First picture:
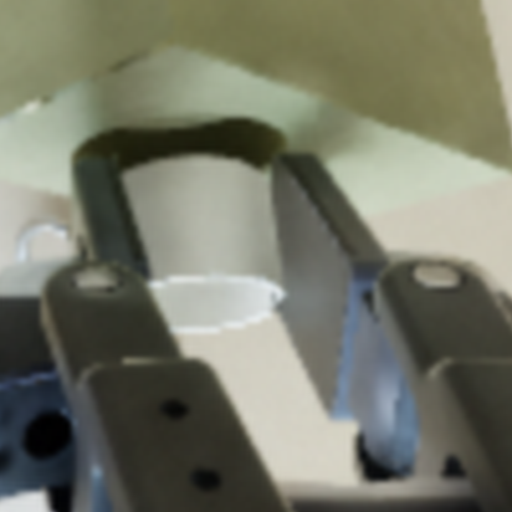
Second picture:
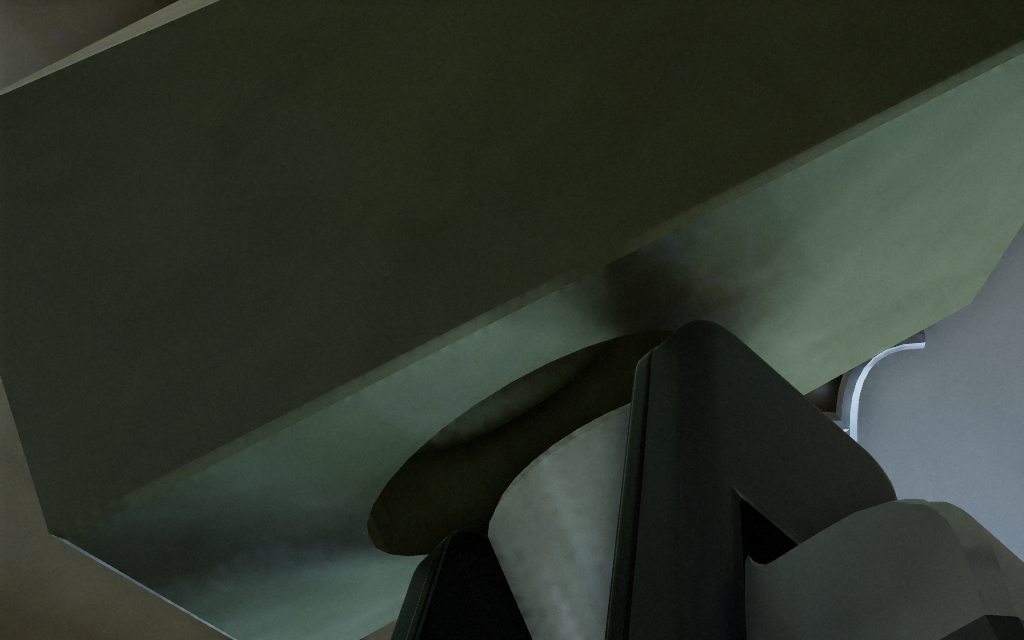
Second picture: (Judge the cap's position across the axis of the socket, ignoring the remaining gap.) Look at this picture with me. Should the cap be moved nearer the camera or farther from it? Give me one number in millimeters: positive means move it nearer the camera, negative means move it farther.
+5.3 mm
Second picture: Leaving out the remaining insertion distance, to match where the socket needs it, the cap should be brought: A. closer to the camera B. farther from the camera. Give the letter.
A
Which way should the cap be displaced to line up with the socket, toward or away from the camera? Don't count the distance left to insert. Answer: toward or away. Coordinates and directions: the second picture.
toward
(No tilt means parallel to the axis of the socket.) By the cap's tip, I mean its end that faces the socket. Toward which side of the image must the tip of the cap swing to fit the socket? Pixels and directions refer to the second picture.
Left
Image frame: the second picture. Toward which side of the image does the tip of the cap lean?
Right
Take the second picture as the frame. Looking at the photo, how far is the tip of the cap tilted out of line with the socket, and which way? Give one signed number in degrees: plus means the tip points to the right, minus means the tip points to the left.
4°
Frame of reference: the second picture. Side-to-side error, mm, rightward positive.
5.0 mm
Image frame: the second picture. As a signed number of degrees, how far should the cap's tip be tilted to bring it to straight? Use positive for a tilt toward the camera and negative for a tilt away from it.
+5°
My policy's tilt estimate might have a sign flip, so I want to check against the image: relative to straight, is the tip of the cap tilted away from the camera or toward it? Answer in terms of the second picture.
The tip is tilted away from the camera.
